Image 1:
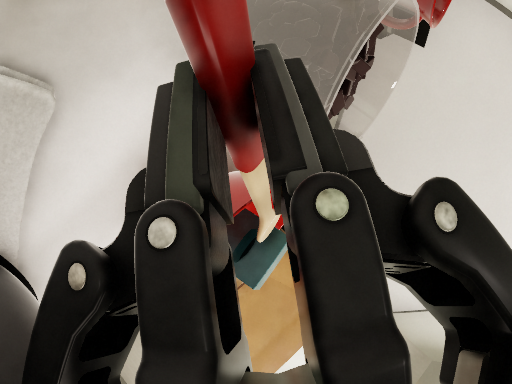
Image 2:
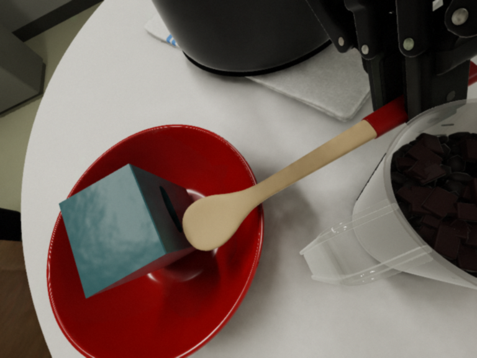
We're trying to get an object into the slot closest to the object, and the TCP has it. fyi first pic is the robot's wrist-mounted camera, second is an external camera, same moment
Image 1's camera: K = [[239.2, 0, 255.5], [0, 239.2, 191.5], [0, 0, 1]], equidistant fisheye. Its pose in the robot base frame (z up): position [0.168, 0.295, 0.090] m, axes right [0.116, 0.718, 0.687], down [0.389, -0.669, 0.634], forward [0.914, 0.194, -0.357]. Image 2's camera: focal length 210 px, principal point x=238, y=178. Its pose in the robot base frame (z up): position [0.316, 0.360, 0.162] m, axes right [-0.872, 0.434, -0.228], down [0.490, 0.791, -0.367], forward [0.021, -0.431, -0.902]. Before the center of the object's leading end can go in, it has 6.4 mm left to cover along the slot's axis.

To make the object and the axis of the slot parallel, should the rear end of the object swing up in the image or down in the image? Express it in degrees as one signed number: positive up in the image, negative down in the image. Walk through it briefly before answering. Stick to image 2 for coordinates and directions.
Leading end at x=186, y=235
50 mm back along its center line: x=261, y=191
If it were straight, that would be at x=262, y=193
The difference has a component of 1.7 px up in the image
At about 1.76 px/mm, that's 1.7 / 1.76 = 1.0 mm
Its rear end leans asin(1.0 / 50) = 1° that way, so its leading end points down in the image
So: -1
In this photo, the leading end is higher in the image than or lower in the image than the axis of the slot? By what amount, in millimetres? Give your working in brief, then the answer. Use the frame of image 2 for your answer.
Leading end at x=186, y=235, slot at x=170, y=208
Gap along the axis ≈ 6.4 mm
Pushed straight in, it lands at x=176, y=240
Its miss has a component of 31.2 px down in the image
Scale that way ≈ 1.63 px/mm
Offset = 31.2 / 1.63 = 19.1 mm
So: Lower, 19.1 mm
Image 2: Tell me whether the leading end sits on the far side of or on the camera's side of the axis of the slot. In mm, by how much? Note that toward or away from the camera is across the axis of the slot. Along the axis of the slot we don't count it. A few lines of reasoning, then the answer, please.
Image 2: leading end at x=186, y=235, slot at x=170, y=208
Image 1: leading end at x=270, y=229, slot at x=245, y=245
Let g be the gap along the axis, d the offset away from image 2's camera, and s the offset downward in image 2
s ≈ 19.1 mm
In image 2 it looks 0.1 mm out along the axis: 0.94 g + 0.35 d - 0.02 s = 0.1
In image 1 it looks -4.2 mm out along the axis: 0.24 g + 0.88 d + 0.42 s = -4.2
Solving: g = 6.3 mm, d = -15.6 mm
So: Camera's side, 15.6 mm
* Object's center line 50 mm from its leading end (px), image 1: x=265, y=212
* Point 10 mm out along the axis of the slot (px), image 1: x=243, y=243
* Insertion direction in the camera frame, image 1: [0.12, 0.39, 0.91]
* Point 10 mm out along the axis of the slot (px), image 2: x=183, y=201
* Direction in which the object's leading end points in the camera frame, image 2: [-0.86, 0.51, 0.03]
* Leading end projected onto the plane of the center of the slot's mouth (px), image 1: x=270, y=231
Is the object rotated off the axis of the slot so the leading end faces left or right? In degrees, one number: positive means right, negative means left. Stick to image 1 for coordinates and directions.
0
